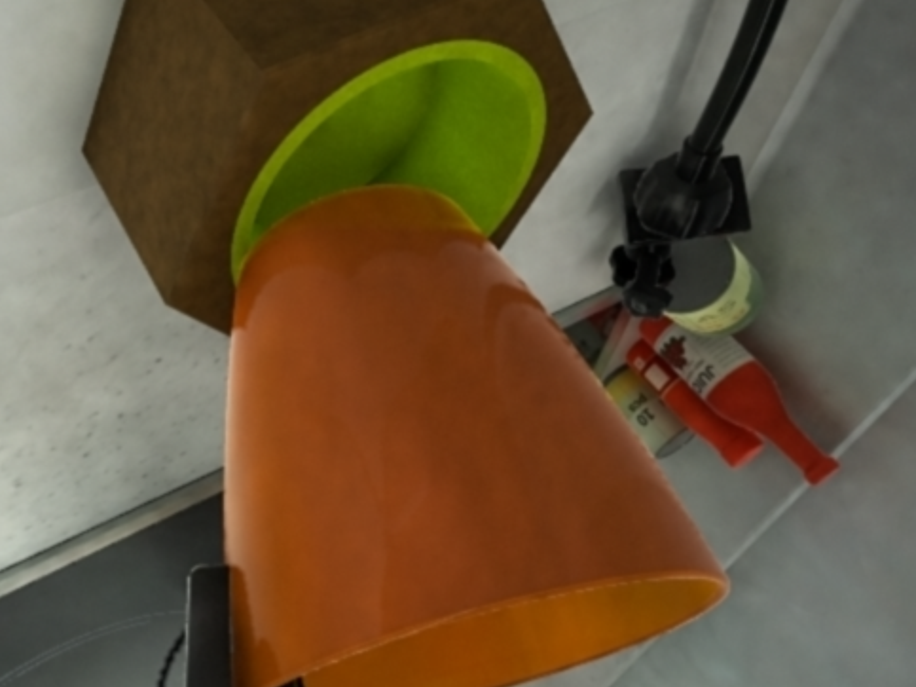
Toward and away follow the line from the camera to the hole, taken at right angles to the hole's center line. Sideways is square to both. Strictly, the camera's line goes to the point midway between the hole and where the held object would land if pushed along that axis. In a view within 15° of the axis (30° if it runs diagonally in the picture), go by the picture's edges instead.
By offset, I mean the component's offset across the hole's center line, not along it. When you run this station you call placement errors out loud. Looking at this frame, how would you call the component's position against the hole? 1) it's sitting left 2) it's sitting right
1
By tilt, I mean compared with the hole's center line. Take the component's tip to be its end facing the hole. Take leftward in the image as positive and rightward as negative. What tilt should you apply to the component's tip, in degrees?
16°
